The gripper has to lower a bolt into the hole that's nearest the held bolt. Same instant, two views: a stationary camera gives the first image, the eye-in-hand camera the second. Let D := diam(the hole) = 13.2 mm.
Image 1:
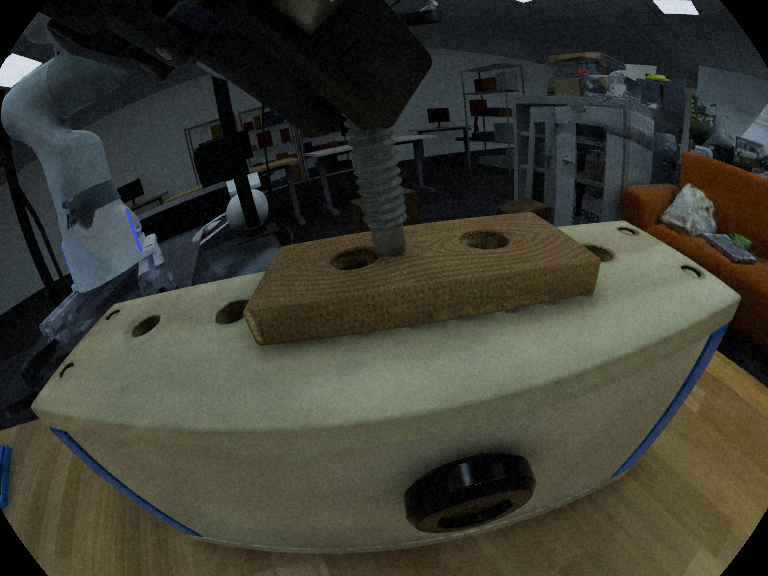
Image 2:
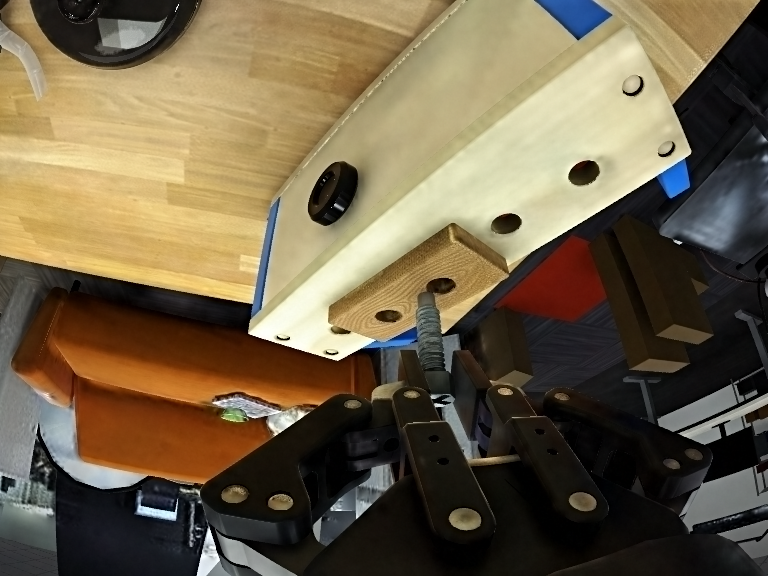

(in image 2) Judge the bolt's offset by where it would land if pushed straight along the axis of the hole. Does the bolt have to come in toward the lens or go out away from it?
in

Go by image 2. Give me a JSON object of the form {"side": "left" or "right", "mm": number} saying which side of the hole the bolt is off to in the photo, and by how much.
{"side": "left", "mm": 7.4}

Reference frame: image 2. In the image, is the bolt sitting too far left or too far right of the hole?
Left

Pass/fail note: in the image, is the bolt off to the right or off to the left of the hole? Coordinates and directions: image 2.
Off to the left

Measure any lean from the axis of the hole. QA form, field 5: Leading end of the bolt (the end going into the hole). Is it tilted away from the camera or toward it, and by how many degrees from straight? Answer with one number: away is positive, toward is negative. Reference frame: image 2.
2.7°

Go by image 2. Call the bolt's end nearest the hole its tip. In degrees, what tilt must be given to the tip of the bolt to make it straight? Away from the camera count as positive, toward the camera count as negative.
-2.7°
